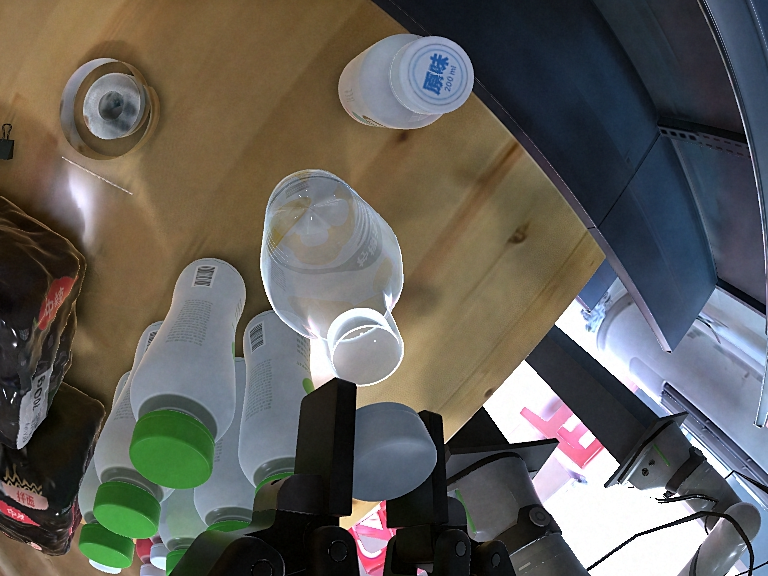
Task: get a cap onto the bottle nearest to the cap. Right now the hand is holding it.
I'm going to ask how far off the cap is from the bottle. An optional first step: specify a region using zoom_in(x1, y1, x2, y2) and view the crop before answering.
zoom_in(240, 260, 520, 540)
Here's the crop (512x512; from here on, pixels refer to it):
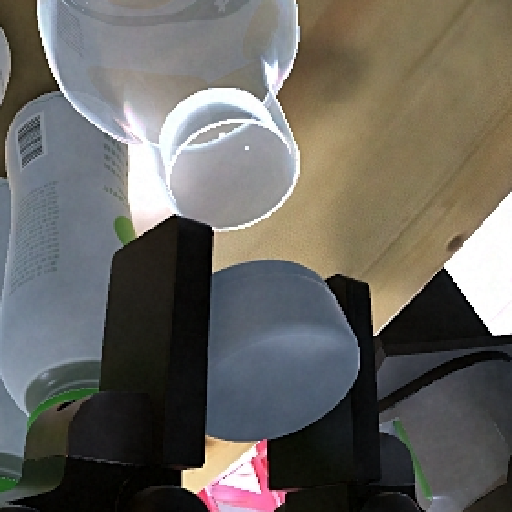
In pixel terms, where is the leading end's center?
(248, 325)
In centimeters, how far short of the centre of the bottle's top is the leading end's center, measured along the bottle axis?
1.7 cm
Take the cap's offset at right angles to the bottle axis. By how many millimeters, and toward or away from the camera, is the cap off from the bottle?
18 mm away from the camera.
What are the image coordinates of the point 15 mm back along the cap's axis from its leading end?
(275, 391)
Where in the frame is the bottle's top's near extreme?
(212, 118)
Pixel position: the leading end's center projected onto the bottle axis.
(258, 239)
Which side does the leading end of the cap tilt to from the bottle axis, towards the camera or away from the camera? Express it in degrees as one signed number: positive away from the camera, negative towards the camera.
2
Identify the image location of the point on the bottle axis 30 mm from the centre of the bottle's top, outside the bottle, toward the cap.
(283, 299)
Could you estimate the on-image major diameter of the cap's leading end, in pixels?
177 px
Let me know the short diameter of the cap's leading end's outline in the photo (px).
115 px
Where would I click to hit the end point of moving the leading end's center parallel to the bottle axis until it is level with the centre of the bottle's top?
(225, 260)
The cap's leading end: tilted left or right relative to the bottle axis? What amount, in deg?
Left, 2 degrees
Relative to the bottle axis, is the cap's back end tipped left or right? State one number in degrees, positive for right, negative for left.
2
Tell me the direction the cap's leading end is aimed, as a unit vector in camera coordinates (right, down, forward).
[-0.29, -0.39, 0.87]
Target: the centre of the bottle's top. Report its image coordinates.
(232, 175)
